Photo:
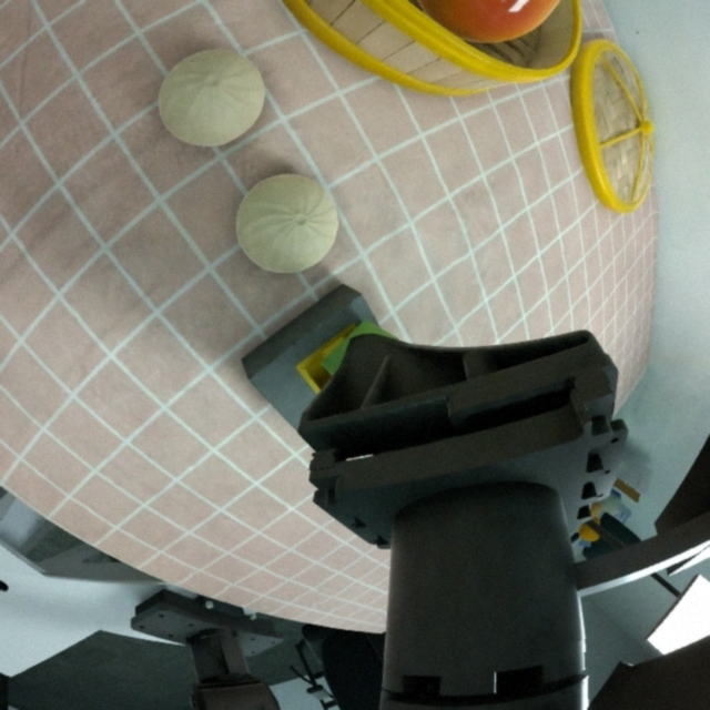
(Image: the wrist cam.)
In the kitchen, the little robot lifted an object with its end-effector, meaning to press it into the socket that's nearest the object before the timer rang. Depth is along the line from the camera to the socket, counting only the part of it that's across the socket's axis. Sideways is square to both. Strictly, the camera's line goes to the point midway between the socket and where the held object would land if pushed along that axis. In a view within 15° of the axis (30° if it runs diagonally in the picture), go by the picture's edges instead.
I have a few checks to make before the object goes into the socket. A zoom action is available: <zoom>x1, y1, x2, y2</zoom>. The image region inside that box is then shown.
<zoom>280, 280, 450, 450</zoom>
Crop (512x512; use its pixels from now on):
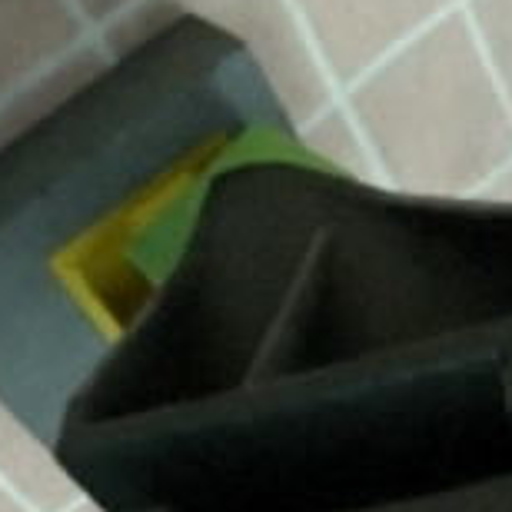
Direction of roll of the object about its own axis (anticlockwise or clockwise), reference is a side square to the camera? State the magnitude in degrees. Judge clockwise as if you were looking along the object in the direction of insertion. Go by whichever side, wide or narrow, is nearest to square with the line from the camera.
5° clockwise
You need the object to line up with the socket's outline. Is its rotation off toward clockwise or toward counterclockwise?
It's off toward counterclockwise.
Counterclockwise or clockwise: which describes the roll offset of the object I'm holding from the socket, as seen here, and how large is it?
Counterclockwise, 8°.
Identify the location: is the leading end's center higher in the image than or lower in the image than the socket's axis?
higher
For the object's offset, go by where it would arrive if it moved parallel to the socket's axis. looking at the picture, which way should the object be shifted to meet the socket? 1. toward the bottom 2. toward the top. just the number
1
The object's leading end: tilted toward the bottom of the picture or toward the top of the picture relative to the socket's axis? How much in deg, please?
1° down
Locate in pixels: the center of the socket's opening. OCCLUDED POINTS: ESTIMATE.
(186, 267)
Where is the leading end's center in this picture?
(239, 239)
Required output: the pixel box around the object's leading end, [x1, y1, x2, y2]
[120, 117, 346, 350]
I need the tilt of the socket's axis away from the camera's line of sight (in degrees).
35
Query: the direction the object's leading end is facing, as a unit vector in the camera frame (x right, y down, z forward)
[-0.43, -0.38, 0.82]
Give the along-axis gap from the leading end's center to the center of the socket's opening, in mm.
7.5
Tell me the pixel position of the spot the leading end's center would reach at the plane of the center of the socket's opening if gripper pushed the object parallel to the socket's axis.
(223, 224)
